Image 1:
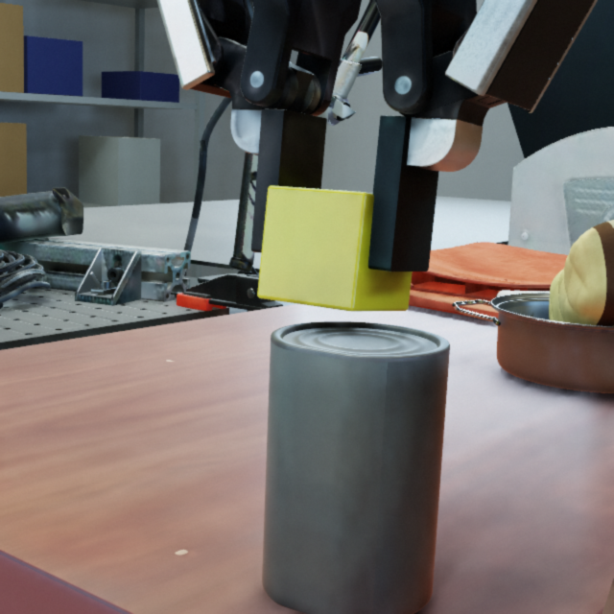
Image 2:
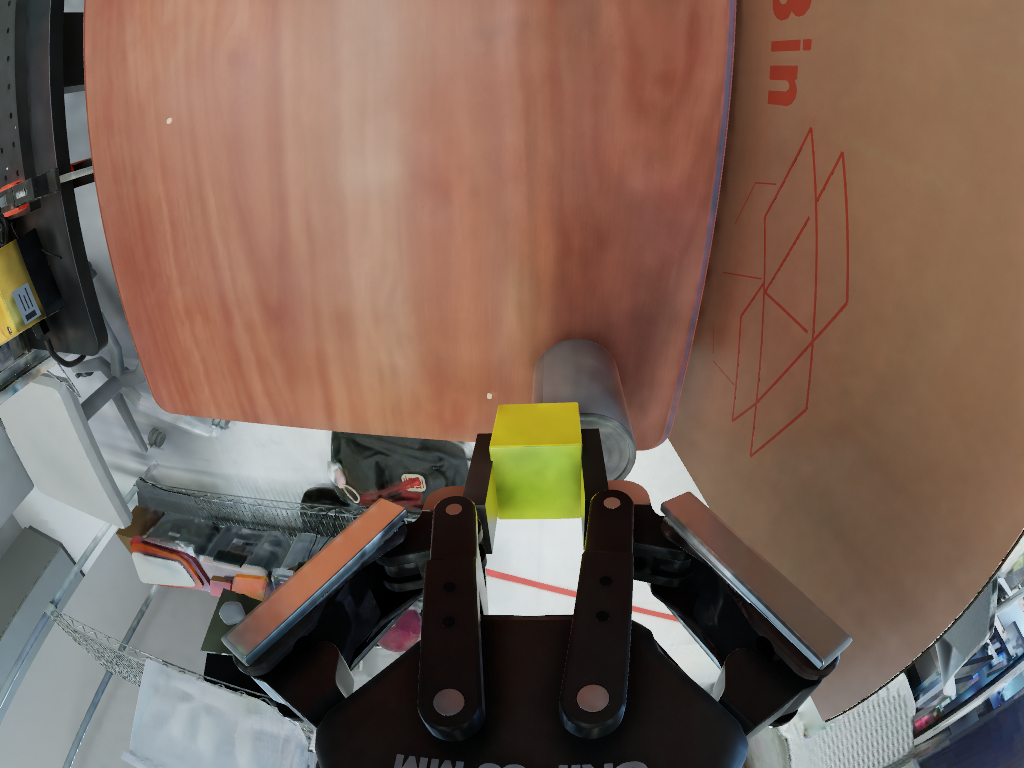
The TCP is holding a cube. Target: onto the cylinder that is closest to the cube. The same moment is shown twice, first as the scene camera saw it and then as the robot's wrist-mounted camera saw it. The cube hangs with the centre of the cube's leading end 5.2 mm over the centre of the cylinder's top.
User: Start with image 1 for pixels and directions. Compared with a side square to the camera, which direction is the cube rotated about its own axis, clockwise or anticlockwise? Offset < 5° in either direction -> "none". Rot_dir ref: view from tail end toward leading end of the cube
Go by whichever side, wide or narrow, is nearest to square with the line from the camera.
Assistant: Clockwise
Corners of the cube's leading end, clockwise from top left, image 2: (498, 403), (578, 401), (578, 470), (505, 472)
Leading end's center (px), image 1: (333, 304)
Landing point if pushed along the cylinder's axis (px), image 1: (332, 324)
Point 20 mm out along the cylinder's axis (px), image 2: (585, 492)
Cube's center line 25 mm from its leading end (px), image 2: (537, 478)
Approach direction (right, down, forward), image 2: [0.07, -0.53, 0.85]
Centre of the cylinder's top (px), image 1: (359, 341)

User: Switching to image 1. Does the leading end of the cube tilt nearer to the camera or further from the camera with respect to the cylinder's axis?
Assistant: Nearer

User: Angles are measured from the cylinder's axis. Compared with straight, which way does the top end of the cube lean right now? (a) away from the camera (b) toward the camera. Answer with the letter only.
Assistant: a
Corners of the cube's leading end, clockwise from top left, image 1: (255, 297), (317, 298), (409, 311), (352, 311)

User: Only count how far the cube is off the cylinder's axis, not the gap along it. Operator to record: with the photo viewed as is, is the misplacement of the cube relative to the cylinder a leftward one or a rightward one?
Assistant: Leftward
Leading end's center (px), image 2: (540, 438)
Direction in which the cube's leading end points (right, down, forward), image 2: [0.08, -0.43, 0.90]

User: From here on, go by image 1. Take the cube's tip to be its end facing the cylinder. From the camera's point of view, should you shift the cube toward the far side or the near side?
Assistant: The near side

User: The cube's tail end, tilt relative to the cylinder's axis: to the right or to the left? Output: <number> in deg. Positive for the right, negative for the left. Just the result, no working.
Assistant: 3

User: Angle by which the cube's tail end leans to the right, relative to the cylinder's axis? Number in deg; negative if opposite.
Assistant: 3
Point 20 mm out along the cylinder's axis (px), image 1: (364, 258)
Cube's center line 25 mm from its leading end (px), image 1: (343, 208)
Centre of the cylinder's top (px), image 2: (582, 457)
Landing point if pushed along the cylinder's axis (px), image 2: (540, 430)

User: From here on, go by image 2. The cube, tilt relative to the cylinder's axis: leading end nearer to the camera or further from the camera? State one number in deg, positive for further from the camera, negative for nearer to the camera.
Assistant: 7
